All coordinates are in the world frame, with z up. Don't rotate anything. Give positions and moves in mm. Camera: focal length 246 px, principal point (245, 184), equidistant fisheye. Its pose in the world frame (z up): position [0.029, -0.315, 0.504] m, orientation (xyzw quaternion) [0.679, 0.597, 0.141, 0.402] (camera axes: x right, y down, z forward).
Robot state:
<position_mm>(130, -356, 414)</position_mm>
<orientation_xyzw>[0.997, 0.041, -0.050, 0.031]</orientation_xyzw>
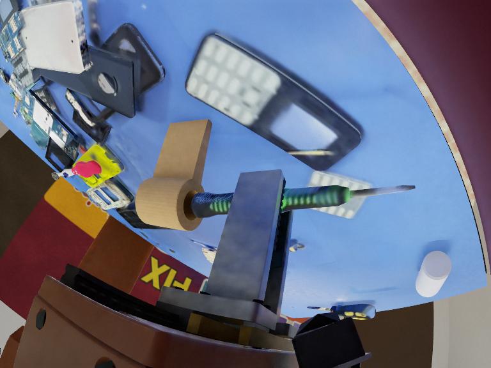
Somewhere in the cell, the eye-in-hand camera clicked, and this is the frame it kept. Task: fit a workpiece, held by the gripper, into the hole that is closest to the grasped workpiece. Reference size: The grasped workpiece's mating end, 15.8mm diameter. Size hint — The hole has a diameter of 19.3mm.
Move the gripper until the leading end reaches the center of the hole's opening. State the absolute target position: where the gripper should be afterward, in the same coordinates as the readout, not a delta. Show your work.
Now at (130, -356, 414)
Move by (0, -2, 0)
x: 130 + 0 = 130
y: -356 - 2 = -358
z: 414 + 0 = 414
Final answer: (130, -358, 414)
